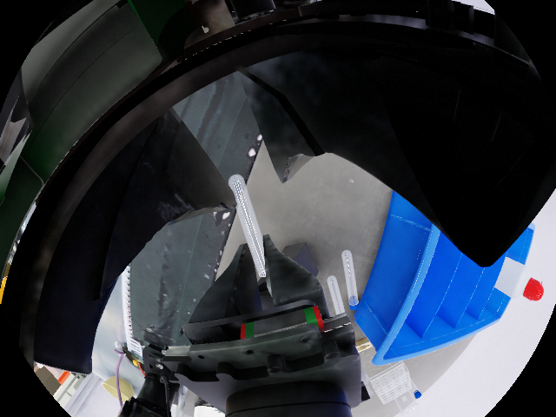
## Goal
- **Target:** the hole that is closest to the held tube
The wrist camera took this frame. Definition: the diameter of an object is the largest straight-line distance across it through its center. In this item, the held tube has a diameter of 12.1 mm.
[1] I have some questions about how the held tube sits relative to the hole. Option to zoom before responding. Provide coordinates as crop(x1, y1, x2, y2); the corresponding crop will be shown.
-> crop(210, 220, 310, 320)
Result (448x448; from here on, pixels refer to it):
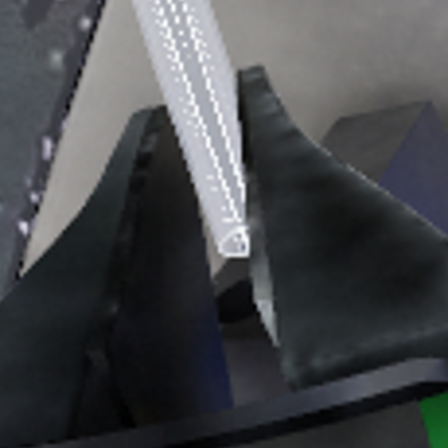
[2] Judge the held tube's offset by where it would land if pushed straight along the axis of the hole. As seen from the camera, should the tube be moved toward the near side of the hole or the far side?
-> far
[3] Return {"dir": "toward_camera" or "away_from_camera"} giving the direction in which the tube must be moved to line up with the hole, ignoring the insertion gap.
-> {"dir": "away_from_camera"}
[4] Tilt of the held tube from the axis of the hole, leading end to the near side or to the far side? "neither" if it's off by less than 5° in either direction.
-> neither
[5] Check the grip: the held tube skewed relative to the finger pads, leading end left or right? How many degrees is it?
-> 0°
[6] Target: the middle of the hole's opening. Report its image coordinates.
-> (244, 298)
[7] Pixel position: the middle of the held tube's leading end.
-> (252, 239)
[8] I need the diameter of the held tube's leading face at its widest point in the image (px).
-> 72 px
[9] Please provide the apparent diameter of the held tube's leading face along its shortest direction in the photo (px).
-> 26 px
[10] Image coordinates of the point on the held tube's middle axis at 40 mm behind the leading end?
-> (175, 15)
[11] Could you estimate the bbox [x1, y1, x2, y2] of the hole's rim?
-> [208, 274, 280, 323]
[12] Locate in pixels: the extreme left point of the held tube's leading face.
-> (218, 251)
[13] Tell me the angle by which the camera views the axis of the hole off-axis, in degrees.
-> 62°
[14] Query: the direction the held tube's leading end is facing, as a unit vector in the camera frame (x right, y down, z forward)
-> [0.29, 0.95, 0.09]
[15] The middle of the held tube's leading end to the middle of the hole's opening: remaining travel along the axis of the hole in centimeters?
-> 1.10 cm
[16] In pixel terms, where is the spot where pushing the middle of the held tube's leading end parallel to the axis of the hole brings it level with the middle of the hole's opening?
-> (279, 289)
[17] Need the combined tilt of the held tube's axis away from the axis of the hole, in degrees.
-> 9°
